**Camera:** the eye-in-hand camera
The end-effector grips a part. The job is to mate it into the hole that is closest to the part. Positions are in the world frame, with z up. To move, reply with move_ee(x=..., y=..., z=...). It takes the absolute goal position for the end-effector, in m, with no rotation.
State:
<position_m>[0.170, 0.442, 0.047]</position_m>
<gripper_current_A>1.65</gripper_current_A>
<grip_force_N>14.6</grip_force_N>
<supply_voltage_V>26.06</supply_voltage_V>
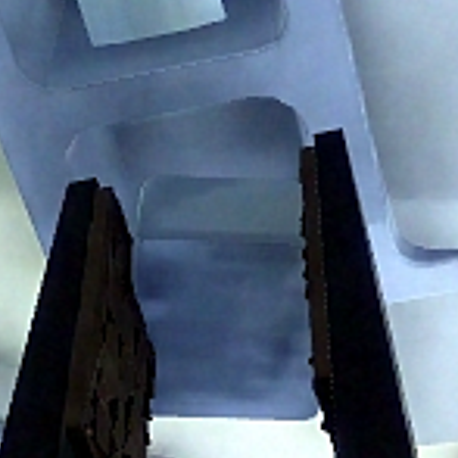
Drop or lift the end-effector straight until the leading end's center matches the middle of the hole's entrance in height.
move_ee(x=0.170, y=0.442, z=0.033)
